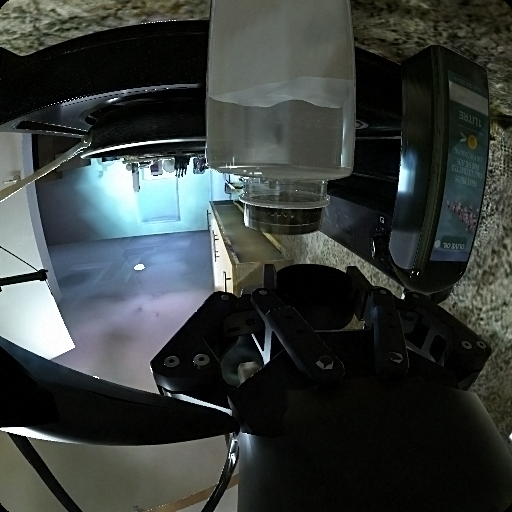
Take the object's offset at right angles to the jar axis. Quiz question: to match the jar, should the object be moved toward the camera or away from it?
Away from it
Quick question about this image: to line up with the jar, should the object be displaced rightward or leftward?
It should be displaced leftward.
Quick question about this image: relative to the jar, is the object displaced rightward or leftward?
It's displaced rightward.
